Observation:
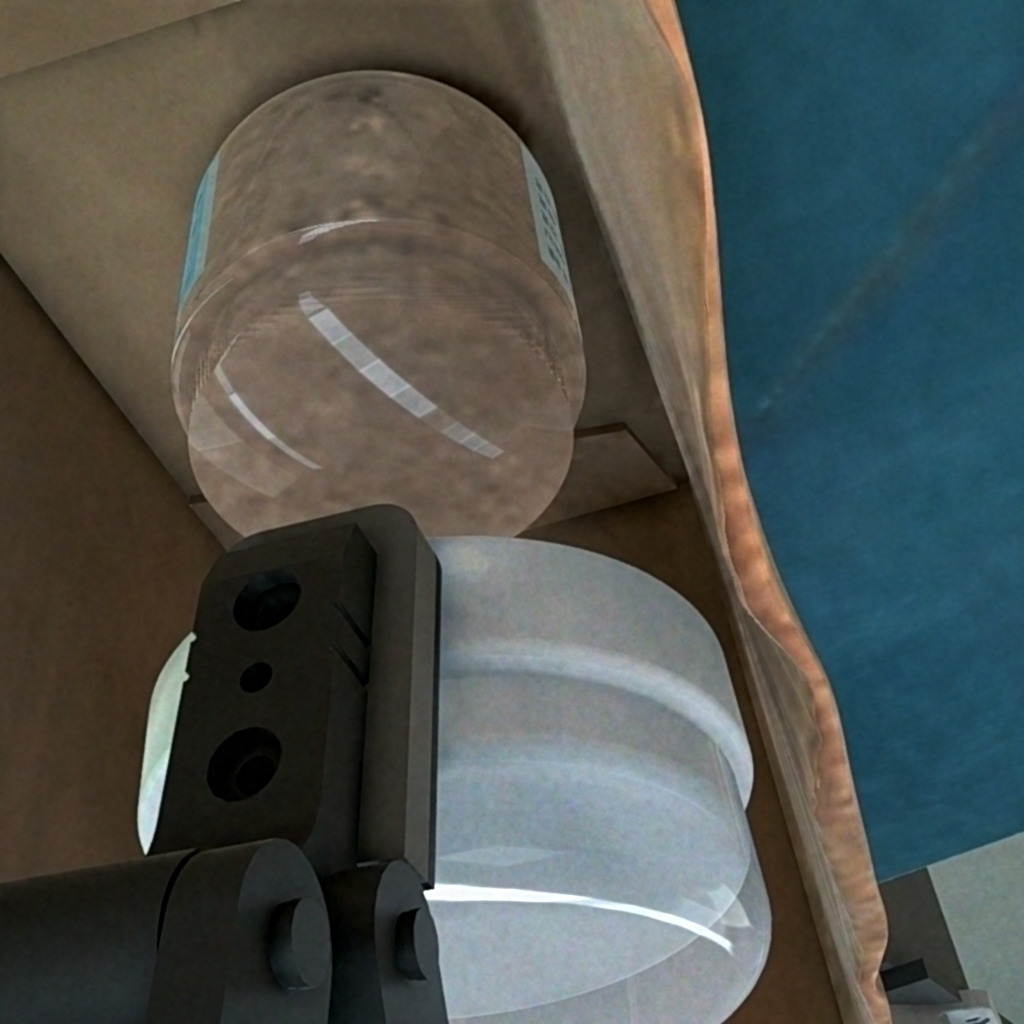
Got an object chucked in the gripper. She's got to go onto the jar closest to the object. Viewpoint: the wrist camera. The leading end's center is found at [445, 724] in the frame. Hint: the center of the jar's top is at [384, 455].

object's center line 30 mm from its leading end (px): [464, 961]
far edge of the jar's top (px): [392, 577]
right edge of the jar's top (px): [574, 447]

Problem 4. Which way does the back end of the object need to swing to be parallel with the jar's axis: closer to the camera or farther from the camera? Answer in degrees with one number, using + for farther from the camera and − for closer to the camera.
0

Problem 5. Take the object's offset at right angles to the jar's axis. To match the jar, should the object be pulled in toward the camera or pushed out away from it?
Pushed out

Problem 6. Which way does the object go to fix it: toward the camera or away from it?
Away from the camera, 7.6 mm.

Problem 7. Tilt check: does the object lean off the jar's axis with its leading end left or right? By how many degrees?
left, 1 deg

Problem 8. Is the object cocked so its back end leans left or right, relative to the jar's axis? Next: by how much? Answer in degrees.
right, 1 deg
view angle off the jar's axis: 45 deg
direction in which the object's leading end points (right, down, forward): [-0.11, -0.73, 0.67]
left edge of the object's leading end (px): [154, 746]
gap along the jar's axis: 55.9 mm
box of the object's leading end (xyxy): [149, 535, 725, 860]
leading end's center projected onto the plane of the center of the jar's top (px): [426, 418]
